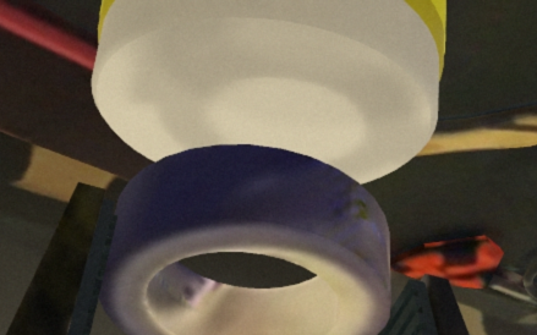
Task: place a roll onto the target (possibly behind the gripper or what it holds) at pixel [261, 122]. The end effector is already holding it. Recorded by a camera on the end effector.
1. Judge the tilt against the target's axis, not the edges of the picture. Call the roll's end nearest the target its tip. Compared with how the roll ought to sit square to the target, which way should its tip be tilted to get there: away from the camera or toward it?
Toward it

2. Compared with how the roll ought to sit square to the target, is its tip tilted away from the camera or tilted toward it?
Away from the camera

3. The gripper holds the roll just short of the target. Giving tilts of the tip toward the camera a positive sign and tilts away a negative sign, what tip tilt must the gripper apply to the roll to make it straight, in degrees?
+15°

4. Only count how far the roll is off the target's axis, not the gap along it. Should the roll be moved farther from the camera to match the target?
Yes

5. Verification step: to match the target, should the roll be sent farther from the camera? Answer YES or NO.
YES

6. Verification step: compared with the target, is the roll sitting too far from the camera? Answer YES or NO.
NO
